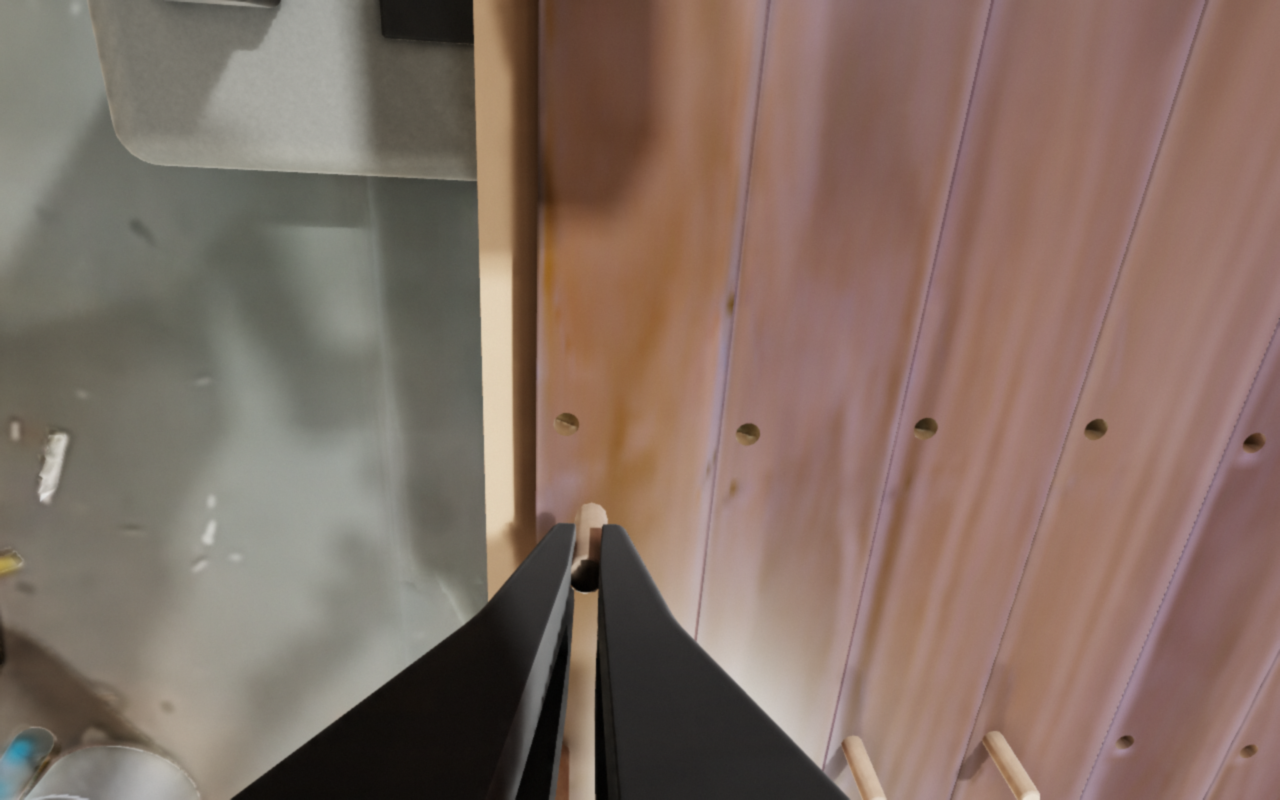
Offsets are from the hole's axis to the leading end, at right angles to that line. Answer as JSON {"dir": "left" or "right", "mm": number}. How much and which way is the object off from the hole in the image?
{"dir": "right", "mm": 5}
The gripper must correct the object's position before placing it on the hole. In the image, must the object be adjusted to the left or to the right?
To the left
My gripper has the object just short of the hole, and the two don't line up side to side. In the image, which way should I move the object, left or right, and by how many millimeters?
Left, 5 mm
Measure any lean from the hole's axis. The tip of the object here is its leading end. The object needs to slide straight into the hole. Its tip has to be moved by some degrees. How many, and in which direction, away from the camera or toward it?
17 degrees, toward the camera.
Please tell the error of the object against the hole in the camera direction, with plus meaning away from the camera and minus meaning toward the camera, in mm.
+3 mm
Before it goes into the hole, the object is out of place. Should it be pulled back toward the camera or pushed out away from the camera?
Pulled back
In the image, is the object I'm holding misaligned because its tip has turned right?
Yes
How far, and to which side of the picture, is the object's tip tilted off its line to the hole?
3° to the right
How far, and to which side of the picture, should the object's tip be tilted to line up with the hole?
3° to the left
